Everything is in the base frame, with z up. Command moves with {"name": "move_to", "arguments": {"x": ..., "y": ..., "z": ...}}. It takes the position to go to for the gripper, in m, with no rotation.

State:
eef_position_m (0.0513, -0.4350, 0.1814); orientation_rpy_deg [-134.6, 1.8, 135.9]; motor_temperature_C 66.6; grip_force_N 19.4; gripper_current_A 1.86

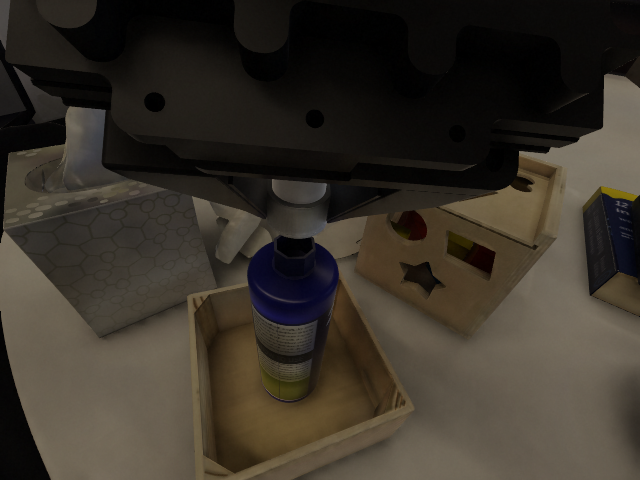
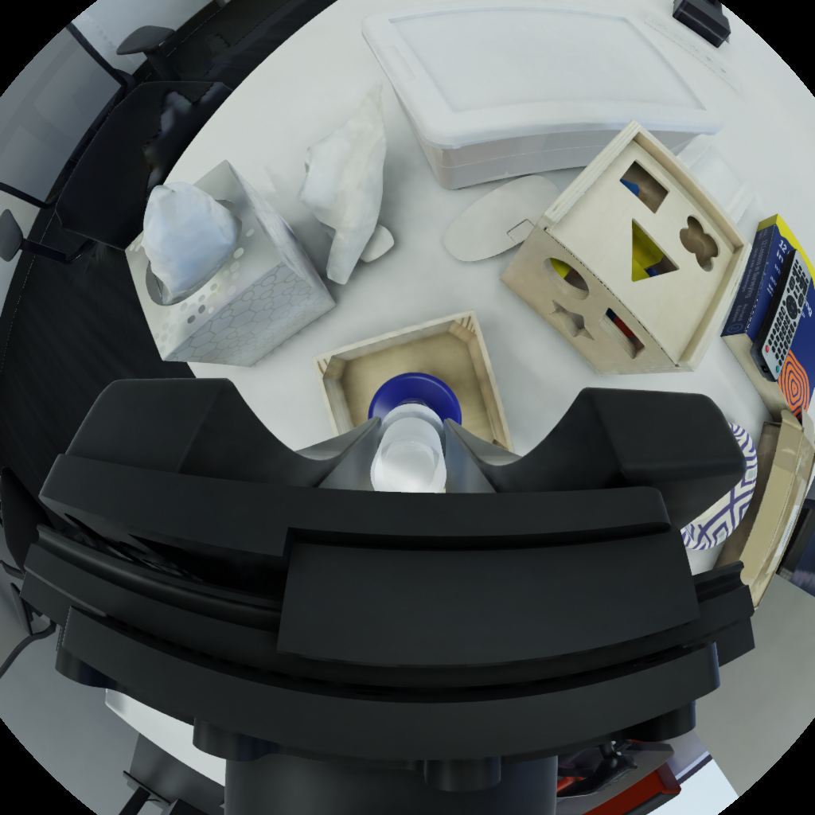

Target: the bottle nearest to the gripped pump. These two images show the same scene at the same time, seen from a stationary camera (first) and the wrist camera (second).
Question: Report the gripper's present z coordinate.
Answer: 0.1814

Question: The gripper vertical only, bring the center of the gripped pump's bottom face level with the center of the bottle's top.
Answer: {"name": "move_to", "arguments": {"x": 0.0513, "y": -0.4350, "z": 0.1614}}
